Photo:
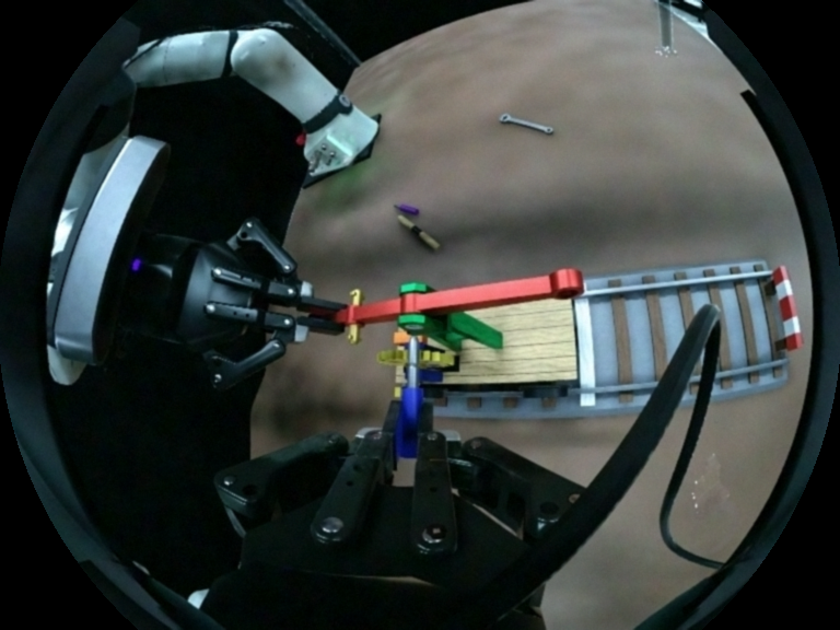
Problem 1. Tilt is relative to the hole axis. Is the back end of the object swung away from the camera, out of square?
No
